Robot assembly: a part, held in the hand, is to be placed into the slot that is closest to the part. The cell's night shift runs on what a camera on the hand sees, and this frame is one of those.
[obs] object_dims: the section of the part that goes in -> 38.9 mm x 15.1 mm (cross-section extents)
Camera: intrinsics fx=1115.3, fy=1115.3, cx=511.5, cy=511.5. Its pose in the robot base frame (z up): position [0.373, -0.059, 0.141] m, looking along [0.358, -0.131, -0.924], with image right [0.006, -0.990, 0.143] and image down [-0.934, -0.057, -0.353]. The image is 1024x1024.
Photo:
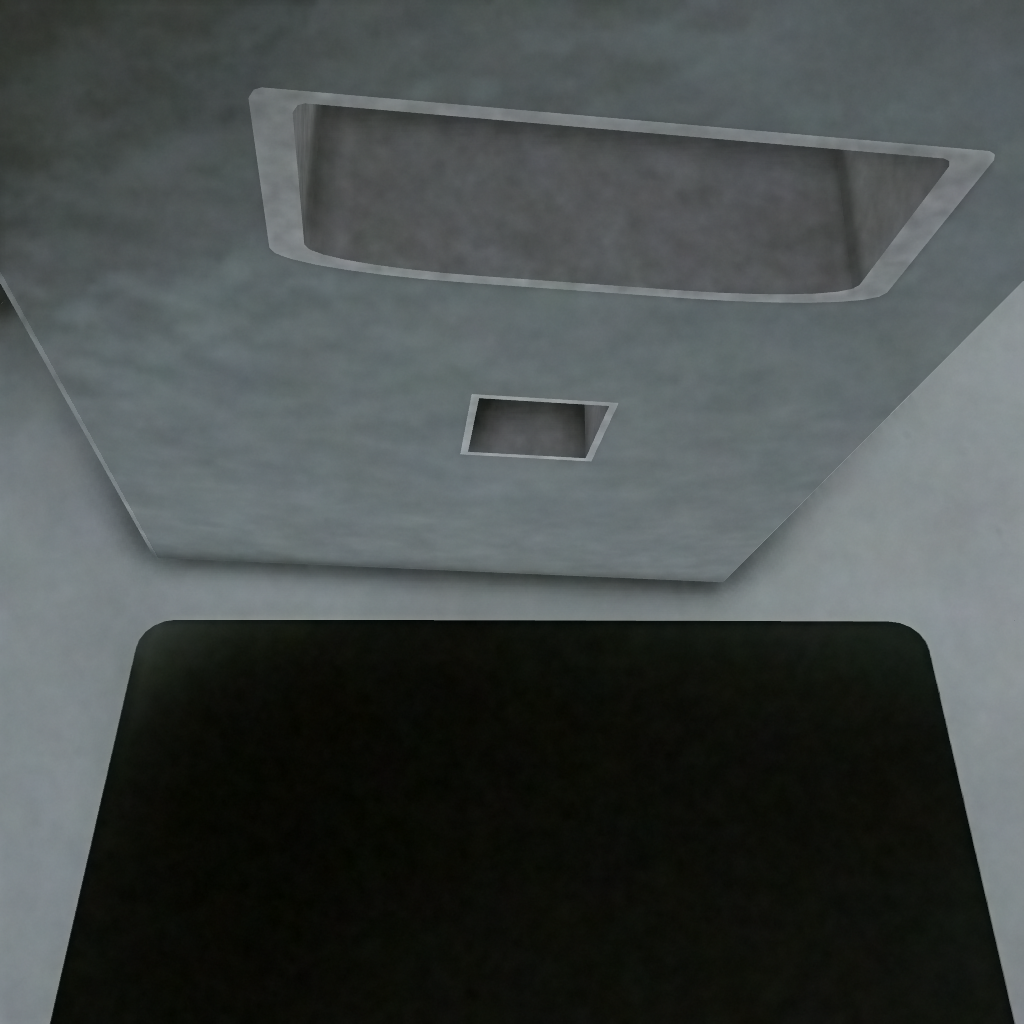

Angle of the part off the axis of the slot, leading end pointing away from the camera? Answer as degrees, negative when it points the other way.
13

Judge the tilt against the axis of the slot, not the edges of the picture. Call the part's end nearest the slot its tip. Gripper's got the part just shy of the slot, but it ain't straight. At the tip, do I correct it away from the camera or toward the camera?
Toward

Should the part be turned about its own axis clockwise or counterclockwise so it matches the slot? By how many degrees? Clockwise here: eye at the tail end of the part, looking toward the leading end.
9° clockwise

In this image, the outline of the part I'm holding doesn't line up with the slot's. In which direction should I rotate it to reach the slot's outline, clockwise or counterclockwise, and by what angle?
Clockwise, 9°.

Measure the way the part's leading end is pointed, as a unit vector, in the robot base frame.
[0.97, -0.04, -0.23]

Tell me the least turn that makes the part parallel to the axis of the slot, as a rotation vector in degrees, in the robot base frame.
[0, -13, 2]

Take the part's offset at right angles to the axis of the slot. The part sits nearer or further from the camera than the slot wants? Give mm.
Nearer, 3 mm.

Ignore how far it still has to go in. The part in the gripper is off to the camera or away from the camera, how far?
To the camera, 3 mm.

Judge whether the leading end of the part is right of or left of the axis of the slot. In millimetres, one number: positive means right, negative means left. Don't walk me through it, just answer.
-5

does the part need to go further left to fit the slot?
no

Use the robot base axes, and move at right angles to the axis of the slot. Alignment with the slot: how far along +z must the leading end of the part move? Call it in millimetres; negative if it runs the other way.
-2

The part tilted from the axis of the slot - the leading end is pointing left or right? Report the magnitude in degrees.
0°

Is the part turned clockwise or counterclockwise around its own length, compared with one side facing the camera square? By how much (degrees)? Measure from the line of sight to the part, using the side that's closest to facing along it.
1° counterclockwise

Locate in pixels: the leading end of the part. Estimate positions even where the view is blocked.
(530,680)

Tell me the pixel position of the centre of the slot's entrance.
(606,215)

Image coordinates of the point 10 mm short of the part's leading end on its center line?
(528,864)

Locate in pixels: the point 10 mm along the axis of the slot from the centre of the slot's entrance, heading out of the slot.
(609,346)

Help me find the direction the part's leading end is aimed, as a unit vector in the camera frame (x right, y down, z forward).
[0.01, -0.83, 0.56]

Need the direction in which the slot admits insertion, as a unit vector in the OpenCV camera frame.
[0.01, -0.93, 0.36]

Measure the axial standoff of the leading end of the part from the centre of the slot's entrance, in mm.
32

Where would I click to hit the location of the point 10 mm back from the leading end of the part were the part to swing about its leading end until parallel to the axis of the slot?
(529,872)

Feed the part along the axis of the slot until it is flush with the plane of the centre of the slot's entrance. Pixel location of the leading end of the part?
(530,191)
